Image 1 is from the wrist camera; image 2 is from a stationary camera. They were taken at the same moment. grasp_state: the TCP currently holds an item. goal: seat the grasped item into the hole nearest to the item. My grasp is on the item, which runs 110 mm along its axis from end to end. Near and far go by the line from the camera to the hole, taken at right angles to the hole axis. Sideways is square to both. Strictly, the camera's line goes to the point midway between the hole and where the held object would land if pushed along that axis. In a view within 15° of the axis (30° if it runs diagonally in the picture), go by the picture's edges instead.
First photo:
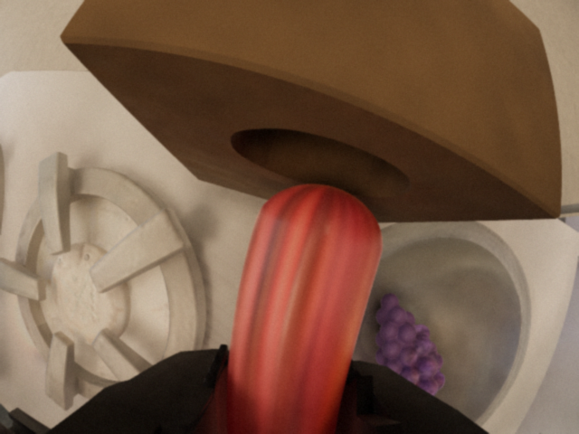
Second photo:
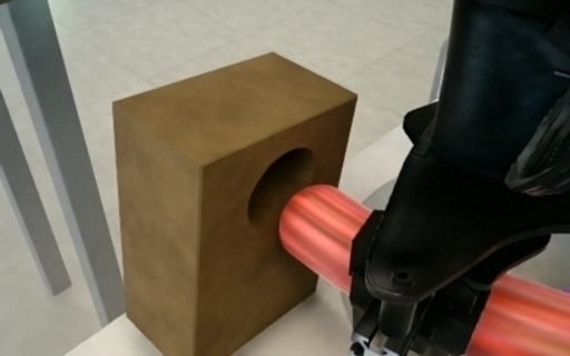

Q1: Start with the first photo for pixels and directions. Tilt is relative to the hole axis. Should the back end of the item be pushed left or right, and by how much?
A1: Left, 12.7°

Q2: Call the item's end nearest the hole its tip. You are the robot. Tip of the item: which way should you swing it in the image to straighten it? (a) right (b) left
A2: a

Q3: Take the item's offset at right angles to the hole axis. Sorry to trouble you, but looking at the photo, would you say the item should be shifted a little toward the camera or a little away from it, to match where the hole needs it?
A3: toward

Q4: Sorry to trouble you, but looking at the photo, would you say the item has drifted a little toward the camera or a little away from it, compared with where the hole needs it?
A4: away

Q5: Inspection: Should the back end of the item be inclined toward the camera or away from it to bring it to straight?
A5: The back end should be inclined 1.7° toward the camera.
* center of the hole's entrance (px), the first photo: [318, 168]
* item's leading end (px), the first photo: [315, 185]
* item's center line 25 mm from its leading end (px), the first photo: [309, 306]
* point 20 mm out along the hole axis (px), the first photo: [286, 284]
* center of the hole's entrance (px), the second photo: [282, 189]
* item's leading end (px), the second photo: [285, 211]
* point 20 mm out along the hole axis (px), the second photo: [330, 221]
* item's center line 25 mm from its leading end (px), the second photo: [353, 242]
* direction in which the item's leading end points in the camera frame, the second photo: [-0.86, -0.37, 0.36]
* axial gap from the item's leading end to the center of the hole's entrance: 1 mm
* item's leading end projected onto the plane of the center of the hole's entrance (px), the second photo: [283, 210]
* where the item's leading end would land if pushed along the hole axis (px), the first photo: [316, 181]

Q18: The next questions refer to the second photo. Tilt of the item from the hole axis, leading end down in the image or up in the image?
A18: down

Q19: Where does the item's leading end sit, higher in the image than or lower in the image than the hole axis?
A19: lower
